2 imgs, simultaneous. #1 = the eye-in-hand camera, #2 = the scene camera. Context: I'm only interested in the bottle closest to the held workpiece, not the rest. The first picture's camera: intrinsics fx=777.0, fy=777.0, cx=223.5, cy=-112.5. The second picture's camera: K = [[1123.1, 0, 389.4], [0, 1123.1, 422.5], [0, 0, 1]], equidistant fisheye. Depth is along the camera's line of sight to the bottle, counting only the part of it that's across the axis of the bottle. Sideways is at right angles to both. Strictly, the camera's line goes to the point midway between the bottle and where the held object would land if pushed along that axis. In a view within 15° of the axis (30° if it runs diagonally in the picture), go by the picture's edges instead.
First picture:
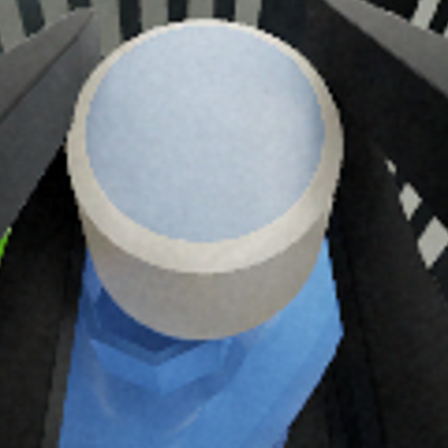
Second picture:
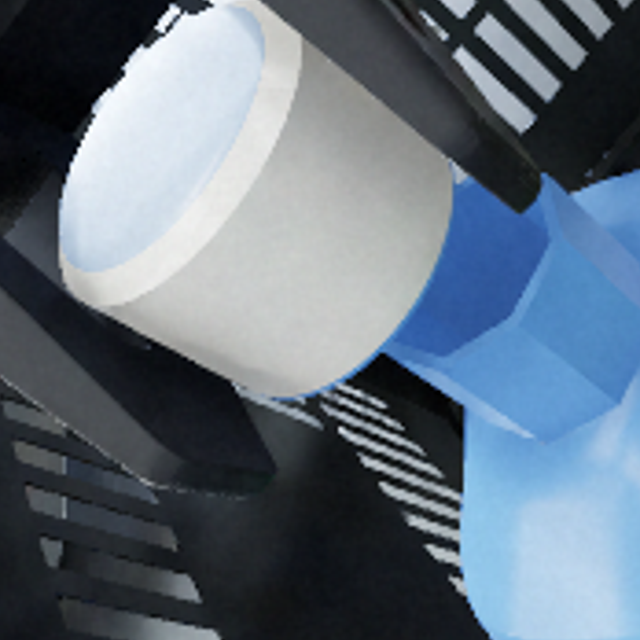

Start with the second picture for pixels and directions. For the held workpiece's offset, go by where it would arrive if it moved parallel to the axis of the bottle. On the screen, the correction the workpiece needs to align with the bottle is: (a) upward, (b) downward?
(a) upward

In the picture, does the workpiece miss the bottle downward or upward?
It misses downward in the picture.

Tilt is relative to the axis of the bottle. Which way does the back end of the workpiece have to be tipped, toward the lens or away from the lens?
Away from the lens
